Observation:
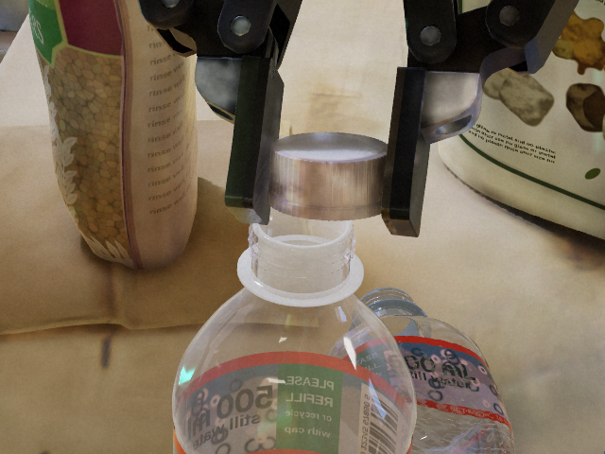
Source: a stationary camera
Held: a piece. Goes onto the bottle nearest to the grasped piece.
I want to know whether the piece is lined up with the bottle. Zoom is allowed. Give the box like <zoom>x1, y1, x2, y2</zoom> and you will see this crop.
<zoom>210, 70, 490, 350</zoom>
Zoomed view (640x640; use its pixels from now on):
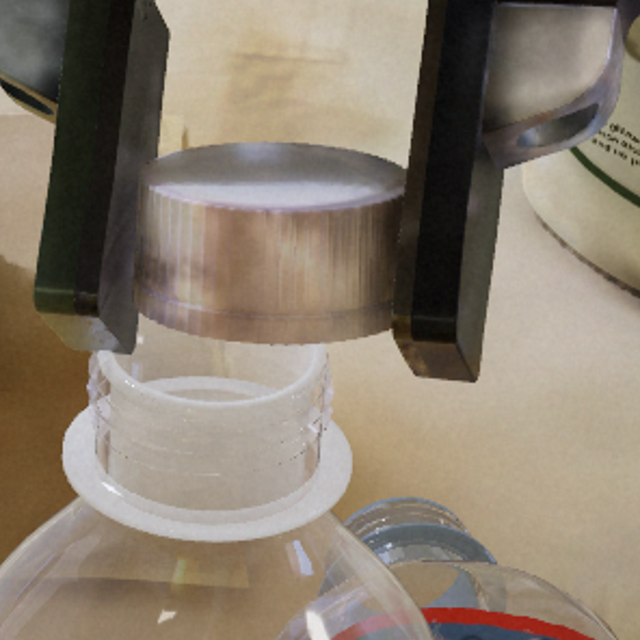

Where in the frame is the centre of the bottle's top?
(212, 347)

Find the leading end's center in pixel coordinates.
(273, 305)

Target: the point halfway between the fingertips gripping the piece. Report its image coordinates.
(258, 351)

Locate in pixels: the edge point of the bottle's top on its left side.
(96, 342)

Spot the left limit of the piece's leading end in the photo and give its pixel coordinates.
(132, 301)

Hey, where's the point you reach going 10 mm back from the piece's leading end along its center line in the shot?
(276, 215)

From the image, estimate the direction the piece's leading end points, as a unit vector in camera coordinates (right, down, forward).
[-0.02, 0.95, 0.30]

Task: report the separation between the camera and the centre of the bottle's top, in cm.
47.9 cm

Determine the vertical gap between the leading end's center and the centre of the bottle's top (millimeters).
7.0

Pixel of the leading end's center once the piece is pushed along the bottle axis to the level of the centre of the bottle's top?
(270, 360)

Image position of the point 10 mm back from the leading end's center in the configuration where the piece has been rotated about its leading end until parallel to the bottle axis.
(277, 225)

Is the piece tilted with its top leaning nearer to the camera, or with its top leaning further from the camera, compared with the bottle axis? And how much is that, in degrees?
15 degrees further

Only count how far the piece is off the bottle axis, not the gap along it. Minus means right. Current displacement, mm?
-6.4 mm

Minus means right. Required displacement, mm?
6.4 mm

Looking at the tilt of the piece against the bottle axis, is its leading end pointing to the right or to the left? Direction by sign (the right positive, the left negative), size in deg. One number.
1

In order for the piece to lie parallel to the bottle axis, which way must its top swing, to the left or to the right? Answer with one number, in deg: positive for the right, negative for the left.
1

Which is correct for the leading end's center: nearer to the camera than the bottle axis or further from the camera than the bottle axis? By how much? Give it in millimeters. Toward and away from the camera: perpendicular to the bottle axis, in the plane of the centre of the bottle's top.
2.0 mm nearer
